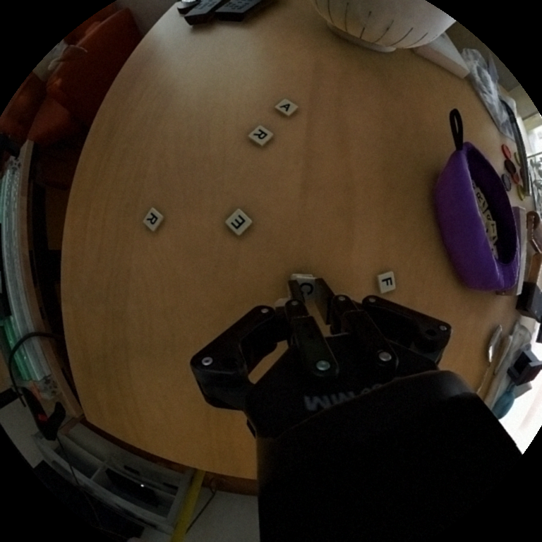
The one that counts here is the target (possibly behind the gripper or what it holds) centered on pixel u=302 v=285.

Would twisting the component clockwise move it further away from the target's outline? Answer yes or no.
Yes

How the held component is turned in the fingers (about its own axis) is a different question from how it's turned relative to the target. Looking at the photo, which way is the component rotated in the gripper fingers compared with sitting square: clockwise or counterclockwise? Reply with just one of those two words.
clockwise

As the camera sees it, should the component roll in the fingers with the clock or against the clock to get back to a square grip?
against the clock

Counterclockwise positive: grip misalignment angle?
-11°
